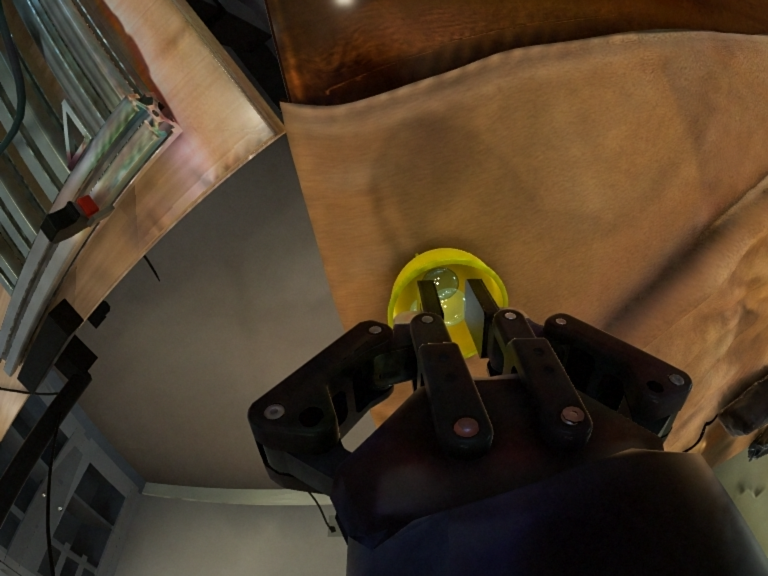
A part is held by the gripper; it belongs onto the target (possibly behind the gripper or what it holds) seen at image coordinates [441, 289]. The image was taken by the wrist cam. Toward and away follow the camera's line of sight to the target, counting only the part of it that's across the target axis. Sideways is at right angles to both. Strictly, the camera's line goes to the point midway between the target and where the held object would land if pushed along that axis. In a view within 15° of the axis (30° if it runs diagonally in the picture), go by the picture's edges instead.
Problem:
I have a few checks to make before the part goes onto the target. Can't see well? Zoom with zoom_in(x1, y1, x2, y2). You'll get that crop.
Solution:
zoom_in(390, 260, 490, 360)
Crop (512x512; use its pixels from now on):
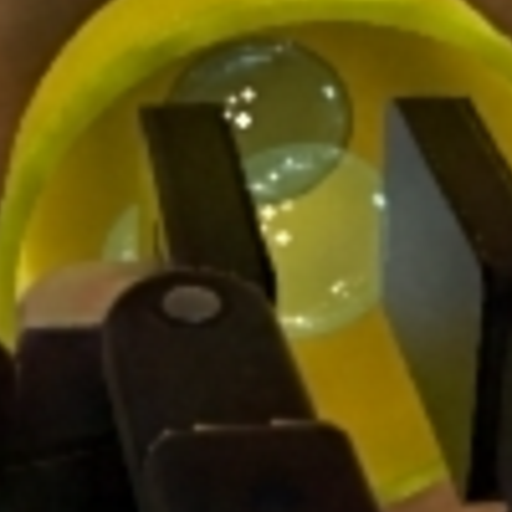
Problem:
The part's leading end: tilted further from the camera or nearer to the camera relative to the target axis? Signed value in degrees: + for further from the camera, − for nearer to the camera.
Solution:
3.2
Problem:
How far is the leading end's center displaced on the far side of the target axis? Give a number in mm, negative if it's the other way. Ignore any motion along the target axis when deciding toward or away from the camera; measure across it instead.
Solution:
0
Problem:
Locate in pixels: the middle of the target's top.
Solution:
(266, 151)
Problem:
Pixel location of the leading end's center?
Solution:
(294, 230)
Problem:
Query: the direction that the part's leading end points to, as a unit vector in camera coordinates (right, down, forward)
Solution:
[-0.01, -0.43, 0.90]
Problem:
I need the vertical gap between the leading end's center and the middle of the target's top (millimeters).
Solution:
16
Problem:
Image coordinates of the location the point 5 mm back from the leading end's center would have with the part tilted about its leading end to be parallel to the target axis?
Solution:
(303, 257)
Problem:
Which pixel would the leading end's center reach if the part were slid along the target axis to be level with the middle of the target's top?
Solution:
(267, 150)
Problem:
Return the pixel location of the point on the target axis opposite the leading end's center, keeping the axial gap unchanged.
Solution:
(292, 231)
